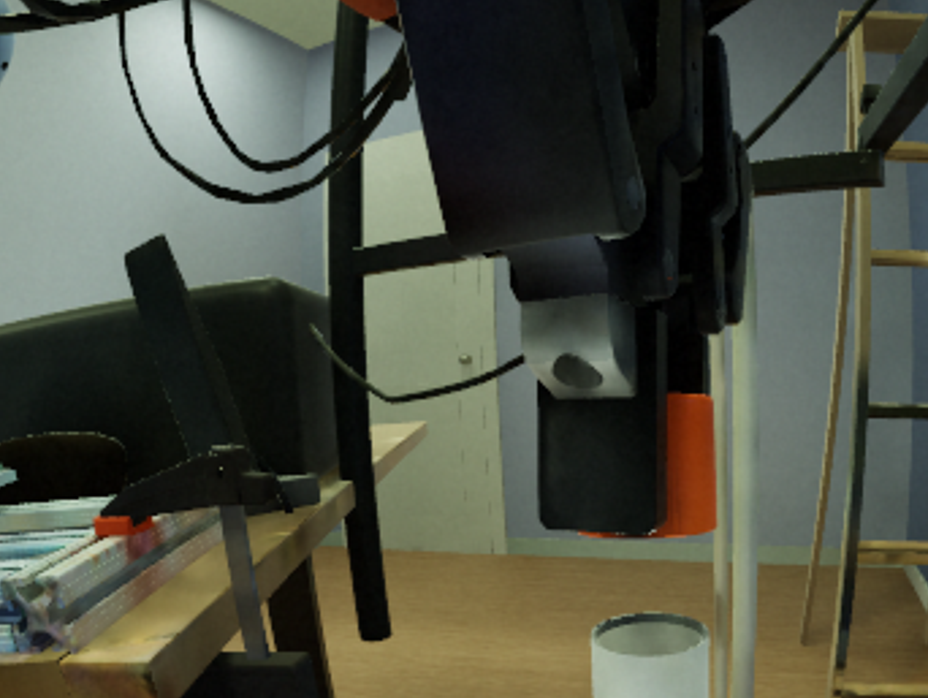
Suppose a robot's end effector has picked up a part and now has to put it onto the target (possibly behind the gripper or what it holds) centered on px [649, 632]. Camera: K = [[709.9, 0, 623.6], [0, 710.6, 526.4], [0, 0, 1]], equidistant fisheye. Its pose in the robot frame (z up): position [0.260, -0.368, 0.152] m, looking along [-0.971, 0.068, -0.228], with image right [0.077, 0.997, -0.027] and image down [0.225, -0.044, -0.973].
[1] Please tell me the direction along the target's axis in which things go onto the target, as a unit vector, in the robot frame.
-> [0.00, 0.00, -1.00]
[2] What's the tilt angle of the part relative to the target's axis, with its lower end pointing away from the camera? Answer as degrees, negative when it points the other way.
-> -6
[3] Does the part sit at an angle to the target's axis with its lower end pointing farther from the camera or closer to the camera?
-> Closer
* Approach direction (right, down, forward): [0.03, 0.97, 0.23]
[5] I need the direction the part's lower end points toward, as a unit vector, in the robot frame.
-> [0.10, 0.00, -0.99]
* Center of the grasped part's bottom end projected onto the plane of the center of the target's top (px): (648, 633)
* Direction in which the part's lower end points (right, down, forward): [0.03, 0.99, 0.12]
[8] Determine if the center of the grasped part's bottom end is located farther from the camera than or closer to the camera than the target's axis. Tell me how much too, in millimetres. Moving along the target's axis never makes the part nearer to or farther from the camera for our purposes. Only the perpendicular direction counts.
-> 0 mm
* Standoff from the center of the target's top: 22 mm
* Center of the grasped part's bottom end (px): (646, 528)
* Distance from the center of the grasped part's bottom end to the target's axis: 0 mm
